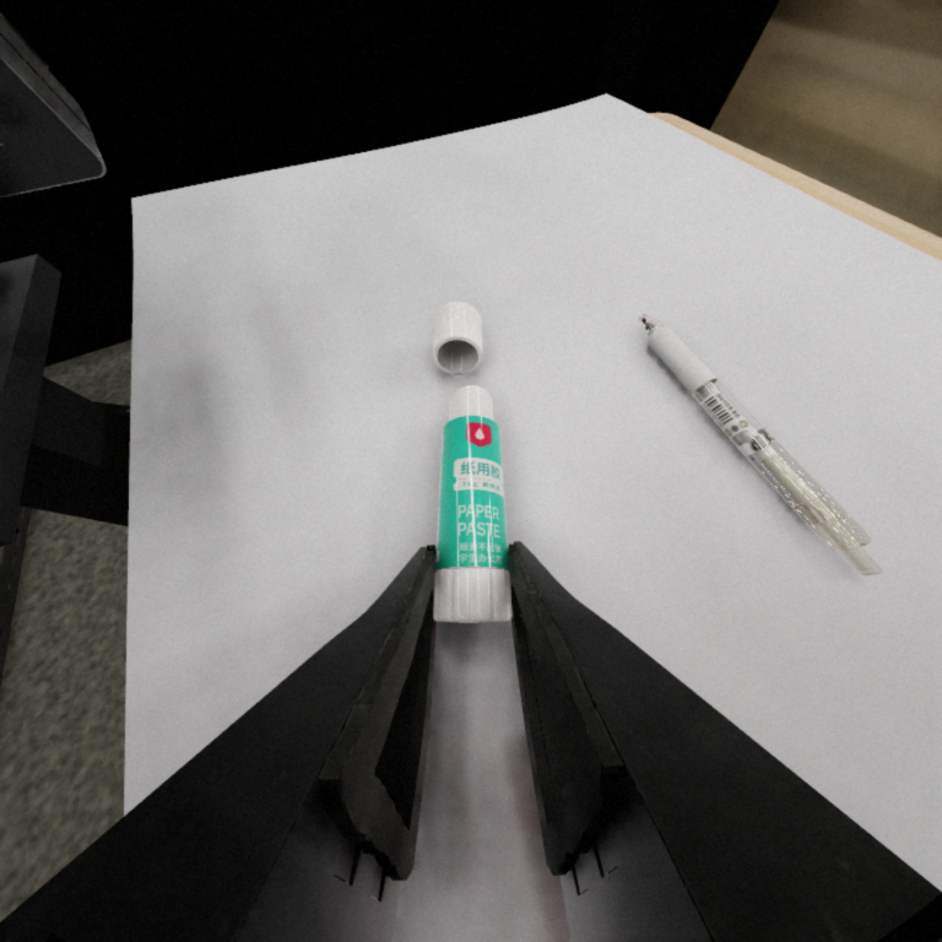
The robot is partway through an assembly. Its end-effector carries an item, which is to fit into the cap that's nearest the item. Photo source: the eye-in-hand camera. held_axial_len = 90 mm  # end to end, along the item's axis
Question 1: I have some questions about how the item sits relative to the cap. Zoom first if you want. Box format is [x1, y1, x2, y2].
[360, 290, 620, 550]
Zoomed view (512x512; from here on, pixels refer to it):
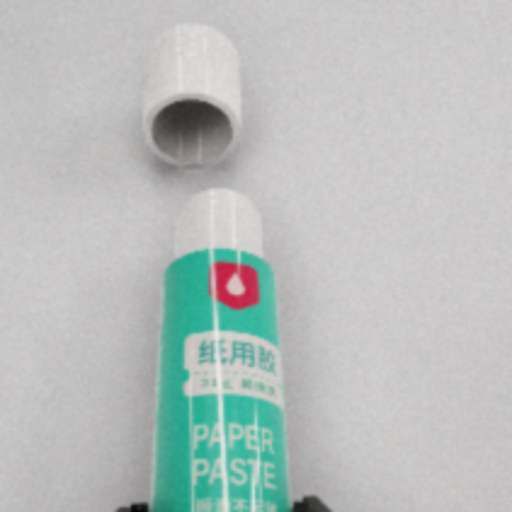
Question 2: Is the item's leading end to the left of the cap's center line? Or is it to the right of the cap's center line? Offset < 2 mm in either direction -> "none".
right
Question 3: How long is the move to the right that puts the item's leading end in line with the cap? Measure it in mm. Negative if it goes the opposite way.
-6.5
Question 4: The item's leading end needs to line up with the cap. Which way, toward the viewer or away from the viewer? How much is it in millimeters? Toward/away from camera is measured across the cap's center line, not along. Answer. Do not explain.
away, 2.4 mm
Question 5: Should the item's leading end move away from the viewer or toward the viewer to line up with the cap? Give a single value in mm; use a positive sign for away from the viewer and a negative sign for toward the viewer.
2.4
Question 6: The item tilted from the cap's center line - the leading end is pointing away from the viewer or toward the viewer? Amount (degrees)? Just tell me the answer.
away, 3°
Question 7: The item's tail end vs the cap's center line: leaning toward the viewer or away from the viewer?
toward
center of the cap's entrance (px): (192, 133)
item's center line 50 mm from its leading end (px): (220, 417)
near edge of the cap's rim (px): (191, 99)
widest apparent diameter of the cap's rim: 81 px
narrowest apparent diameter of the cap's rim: 63 px
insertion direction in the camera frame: [-0.01, -0.91, 0.41]
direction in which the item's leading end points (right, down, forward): [-0.01, -0.89, 0.45]
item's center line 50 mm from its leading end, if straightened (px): (220, 420)
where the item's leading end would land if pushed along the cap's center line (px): (217, 126)
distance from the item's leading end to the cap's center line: 6.9 mm
